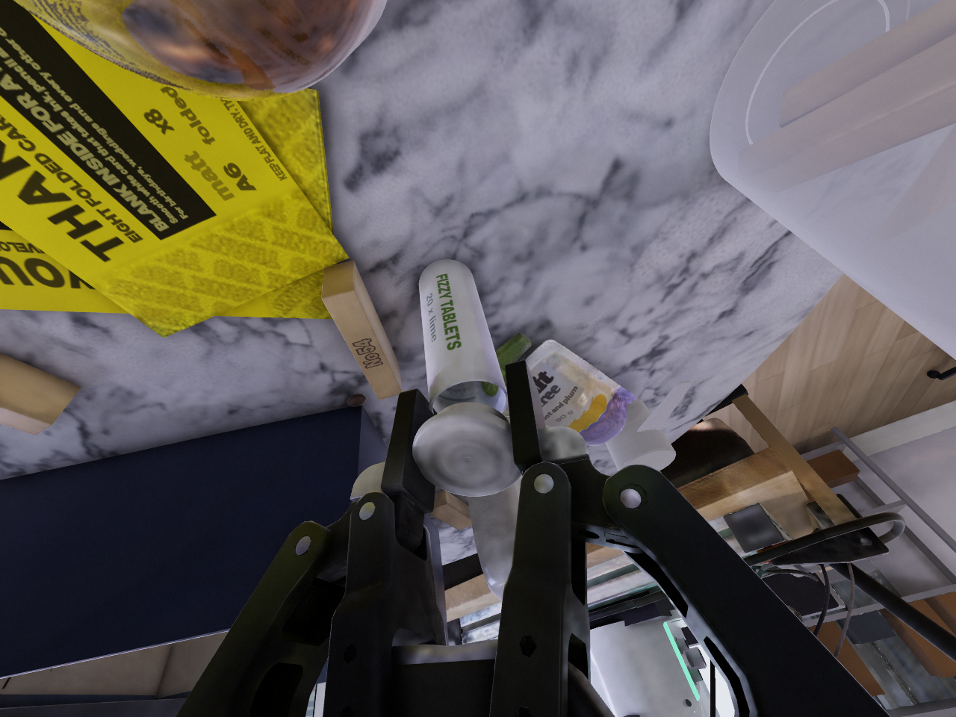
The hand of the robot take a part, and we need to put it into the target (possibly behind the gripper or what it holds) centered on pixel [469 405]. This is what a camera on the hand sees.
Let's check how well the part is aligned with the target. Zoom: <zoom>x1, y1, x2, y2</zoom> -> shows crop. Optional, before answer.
<zoom>340, 330, 510, 500</zoom>
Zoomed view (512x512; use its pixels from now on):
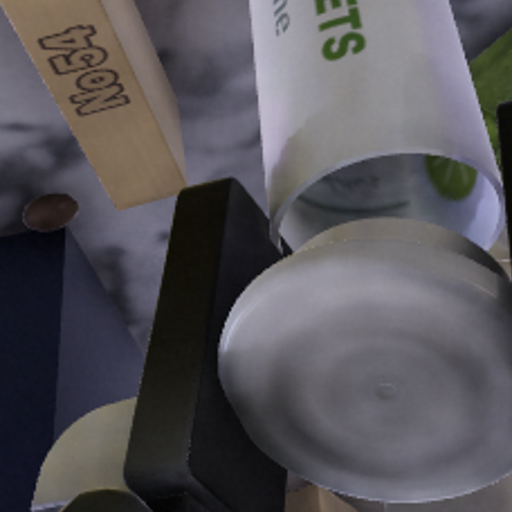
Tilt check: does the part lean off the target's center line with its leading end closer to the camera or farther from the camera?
farther
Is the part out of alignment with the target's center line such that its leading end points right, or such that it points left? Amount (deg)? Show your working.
Leading end at (397, 316)
10 mm back along its center line: (387, 385)
If it were straight, that would be at (412, 399)
The difference has a component of 21.9 px left
At about 9.76 px/mm, that's 21.9 / 9.76 = 2.2 mm
Its back end leans asin(2.2 / 10) = 13° that way, so its leading end points right
Answer: right, 13°
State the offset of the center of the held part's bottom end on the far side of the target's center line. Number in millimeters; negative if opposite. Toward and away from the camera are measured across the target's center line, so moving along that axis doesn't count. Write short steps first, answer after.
Leading end at (397, 316), target at (390, 227)
Gap along the axis ≈ 16.4 mm
Pushed straight in, it lands at (375, 200)
Its miss has a component of 29.4 px closer to the camera
Scale that way ≈ 5.01 px/mm
Offset = 29.4 / 5.01 = 5.9 mm
Answer: -5.9
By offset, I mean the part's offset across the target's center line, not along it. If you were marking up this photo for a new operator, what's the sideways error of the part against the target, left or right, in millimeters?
Left, 1.2 mm
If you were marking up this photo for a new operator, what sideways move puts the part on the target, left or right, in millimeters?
Right, 1.2 mm
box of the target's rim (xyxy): [279, 152, 499, 292]
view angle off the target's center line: 53°
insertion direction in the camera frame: [-0.17, -0.70, 0.69]
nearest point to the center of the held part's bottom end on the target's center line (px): (413, 342)
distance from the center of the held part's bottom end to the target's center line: 6.0 mm
